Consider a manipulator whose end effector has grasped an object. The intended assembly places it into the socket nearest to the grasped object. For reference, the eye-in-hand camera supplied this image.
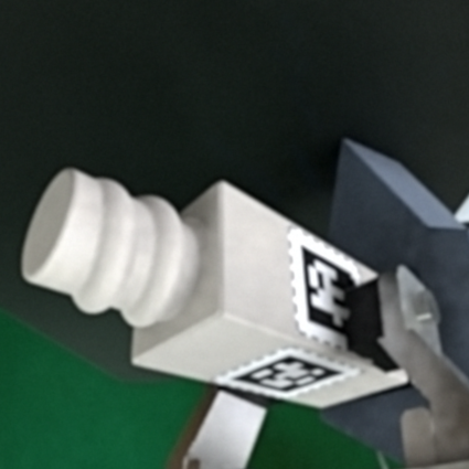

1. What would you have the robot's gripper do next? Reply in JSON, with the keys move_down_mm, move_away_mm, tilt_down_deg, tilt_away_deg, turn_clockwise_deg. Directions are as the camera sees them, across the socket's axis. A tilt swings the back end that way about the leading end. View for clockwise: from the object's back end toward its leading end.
{"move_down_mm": -3.3, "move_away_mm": -0.8, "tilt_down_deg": 12, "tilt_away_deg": 5, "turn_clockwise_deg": 3}
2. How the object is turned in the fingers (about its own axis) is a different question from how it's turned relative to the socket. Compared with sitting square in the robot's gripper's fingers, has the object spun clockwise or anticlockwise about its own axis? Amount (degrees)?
0 degrees
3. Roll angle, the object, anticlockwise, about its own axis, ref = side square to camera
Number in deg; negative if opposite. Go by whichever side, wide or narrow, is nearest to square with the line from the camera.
+36
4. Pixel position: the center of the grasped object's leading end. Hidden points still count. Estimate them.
(355, 346)
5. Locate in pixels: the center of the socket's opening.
(384, 337)
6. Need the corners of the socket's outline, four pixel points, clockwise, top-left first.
(336, 303), (417, 264), (445, 379), (354, 402)
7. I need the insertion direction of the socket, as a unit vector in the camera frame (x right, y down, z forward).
[0.77, 0.06, 0.63]
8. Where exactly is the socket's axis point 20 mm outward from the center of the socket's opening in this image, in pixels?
(338, 333)
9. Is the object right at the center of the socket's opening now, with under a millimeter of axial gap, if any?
no
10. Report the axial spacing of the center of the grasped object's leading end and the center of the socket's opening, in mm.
12.0 mm
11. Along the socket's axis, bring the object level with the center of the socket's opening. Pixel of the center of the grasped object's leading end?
(381, 347)
